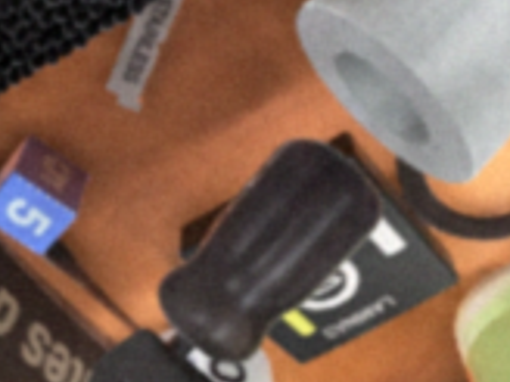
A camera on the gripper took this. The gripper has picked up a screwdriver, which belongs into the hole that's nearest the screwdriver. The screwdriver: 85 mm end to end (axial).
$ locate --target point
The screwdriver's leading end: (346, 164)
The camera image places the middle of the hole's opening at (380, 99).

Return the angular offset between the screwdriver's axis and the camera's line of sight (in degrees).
80.2
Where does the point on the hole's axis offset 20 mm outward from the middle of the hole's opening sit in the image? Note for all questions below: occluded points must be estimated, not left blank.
(310, 166)
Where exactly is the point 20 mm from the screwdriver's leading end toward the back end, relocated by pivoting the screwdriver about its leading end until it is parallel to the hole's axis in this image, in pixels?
(275, 232)
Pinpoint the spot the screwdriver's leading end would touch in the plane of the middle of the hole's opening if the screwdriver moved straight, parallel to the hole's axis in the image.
(393, 118)
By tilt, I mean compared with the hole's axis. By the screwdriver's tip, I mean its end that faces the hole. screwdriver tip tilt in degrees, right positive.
-4.3
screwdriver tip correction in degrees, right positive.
4.3
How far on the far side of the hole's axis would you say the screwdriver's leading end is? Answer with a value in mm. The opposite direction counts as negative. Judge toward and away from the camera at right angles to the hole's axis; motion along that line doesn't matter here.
2.4
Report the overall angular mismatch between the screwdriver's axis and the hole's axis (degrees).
5.0
